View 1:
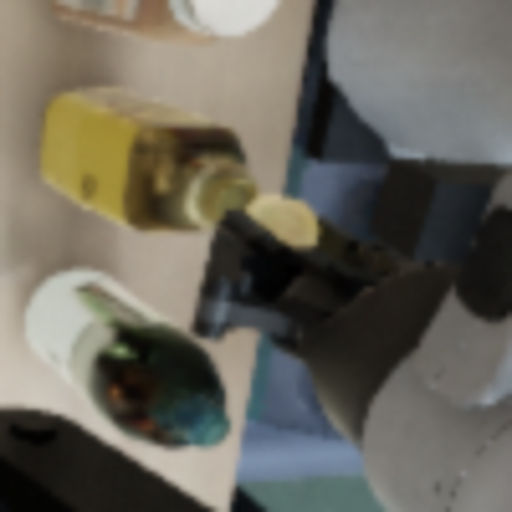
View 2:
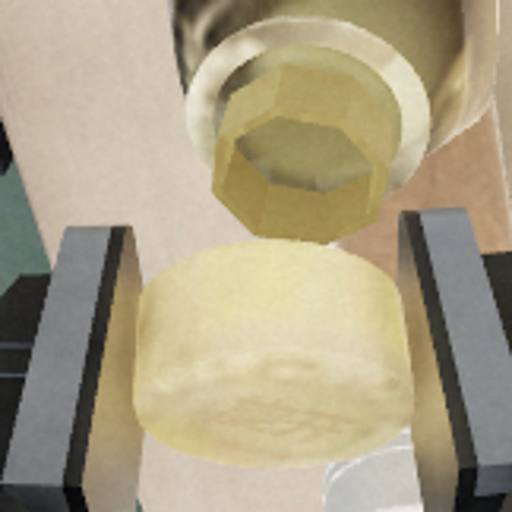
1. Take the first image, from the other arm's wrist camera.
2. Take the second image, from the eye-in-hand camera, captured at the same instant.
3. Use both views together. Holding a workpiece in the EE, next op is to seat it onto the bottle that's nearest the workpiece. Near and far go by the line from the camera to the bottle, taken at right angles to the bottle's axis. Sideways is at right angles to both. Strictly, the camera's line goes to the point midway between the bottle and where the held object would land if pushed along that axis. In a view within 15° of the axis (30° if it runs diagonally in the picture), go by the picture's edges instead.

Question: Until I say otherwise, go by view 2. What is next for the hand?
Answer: Swing the workpiece's tail end 10.3 deg left and 10.5 deg towards the camera, pivoting on its leading end. Shift the workpiece 3.3 mm away from the camera. Then guide it straight on.
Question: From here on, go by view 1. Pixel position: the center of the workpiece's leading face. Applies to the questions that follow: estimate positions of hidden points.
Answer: [270, 227]
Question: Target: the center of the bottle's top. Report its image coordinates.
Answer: [238, 204]
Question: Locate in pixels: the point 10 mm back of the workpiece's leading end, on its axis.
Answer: [282, 228]
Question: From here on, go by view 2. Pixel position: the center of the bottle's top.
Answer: [298, 182]
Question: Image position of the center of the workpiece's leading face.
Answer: [269, 309]
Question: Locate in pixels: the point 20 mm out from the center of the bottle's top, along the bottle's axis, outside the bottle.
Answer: [277, 286]
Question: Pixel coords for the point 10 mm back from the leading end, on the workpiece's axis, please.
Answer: [270, 387]
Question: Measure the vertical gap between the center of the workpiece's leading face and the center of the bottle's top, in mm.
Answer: 26.9
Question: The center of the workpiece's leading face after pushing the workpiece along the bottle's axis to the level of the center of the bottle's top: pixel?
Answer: [298, 163]
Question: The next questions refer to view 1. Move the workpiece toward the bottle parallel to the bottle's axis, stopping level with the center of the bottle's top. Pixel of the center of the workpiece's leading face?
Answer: [236, 211]
